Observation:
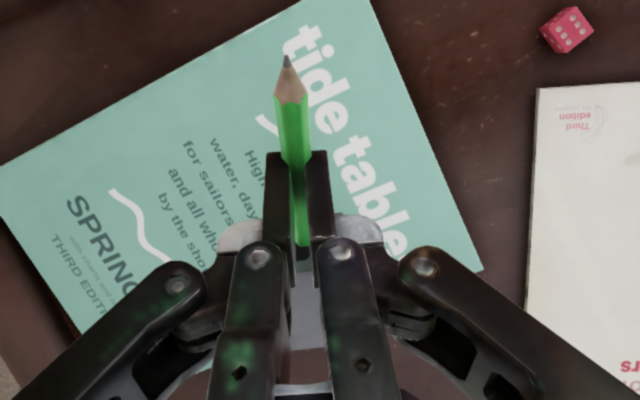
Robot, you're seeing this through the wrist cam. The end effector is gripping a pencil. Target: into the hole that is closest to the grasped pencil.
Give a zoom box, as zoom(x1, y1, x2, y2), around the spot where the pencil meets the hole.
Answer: zoom(240, 160, 370, 290)
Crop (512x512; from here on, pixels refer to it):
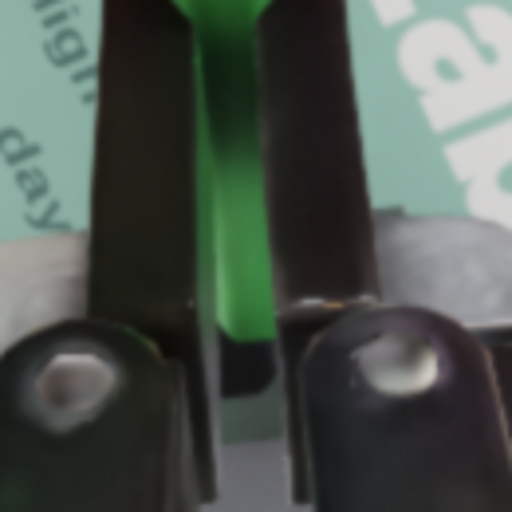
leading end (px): [255, 305]
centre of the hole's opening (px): [229, 356]
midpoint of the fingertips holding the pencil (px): [231, 59]
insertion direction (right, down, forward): [0.12, 0.78, 0.61]
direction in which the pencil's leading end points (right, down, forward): [0.02, 0.54, 0.84]
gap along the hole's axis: 4.4 mm
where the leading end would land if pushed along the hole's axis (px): [261, 337]
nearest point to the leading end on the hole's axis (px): [222, 324]
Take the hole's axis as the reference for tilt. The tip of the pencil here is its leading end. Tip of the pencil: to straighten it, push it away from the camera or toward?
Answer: Toward
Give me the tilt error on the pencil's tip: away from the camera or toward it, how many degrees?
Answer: Away from the camera, 20°
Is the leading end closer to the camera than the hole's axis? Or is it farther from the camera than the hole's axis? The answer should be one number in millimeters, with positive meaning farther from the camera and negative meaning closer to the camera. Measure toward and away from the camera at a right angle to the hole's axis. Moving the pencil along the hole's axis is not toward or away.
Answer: 1.8
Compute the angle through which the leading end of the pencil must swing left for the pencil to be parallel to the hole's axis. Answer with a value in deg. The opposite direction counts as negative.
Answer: -2
